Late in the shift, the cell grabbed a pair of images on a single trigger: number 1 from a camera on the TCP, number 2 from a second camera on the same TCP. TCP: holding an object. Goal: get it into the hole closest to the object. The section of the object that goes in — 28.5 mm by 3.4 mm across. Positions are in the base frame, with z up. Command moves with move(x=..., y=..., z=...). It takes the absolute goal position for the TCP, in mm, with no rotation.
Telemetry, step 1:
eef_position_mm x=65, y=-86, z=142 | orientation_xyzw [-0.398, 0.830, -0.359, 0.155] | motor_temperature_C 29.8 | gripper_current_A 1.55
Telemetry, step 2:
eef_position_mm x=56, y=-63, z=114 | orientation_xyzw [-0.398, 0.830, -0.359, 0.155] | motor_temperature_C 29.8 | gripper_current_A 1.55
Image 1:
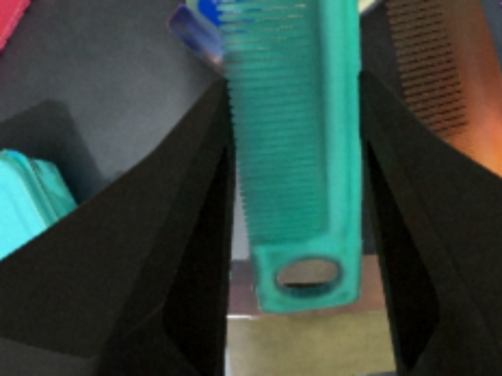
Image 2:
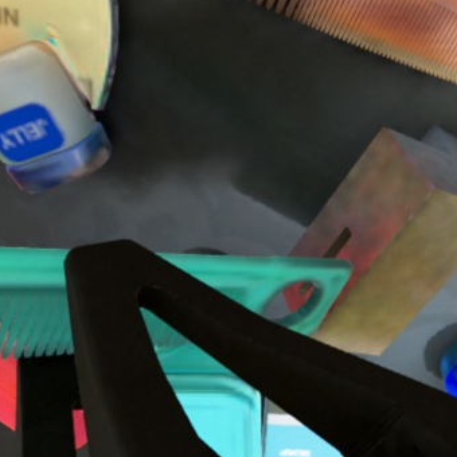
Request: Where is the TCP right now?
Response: x=56, y=-63, z=114
